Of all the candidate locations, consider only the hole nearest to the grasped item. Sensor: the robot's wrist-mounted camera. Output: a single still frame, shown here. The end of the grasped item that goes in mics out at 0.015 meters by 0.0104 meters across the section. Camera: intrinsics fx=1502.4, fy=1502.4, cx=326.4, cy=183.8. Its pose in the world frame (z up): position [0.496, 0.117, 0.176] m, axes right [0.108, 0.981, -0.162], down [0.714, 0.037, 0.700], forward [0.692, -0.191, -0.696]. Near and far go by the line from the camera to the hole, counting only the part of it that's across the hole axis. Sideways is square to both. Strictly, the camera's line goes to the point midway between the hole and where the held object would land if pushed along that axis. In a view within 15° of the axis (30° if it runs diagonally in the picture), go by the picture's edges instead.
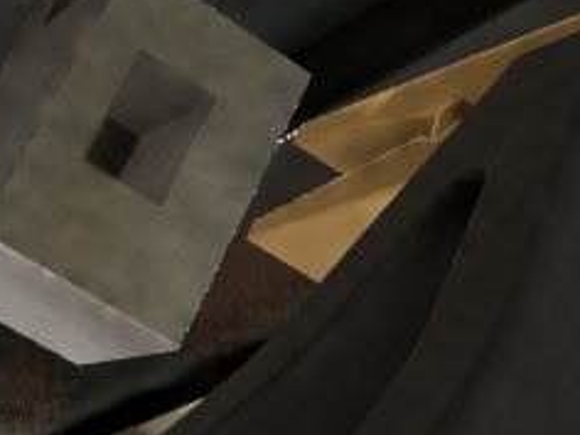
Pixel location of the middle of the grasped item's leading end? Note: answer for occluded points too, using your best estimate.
[310, 204]

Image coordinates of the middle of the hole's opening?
[151, 127]

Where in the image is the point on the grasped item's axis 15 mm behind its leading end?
[374, 183]

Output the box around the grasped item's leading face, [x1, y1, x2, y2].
[246, 125, 372, 284]

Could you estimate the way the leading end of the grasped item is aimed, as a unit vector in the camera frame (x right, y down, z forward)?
[-0.45, 0.15, 0.88]

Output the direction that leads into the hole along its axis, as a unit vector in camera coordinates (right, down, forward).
[-0.46, 0.15, 0.88]

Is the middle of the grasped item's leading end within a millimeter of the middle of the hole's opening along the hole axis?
No

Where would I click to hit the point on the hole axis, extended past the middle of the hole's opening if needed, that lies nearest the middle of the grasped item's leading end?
[203, 100]

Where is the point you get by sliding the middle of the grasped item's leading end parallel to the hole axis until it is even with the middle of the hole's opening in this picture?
[251, 222]

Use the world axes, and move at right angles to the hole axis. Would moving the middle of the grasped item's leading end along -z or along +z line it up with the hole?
-z

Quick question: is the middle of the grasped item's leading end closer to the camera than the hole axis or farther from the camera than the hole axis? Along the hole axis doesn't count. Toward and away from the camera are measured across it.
Farther

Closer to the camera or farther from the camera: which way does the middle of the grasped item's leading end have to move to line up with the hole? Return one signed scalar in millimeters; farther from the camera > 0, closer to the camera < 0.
-7.5

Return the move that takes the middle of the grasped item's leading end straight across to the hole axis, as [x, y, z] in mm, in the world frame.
[-12.4, -11.2, -3.3]

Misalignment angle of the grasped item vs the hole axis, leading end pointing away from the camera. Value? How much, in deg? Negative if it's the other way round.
0

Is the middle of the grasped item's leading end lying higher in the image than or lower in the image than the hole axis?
Lower

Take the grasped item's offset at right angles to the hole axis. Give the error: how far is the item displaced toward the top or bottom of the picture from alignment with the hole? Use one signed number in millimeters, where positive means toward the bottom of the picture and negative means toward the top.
+15.3 mm
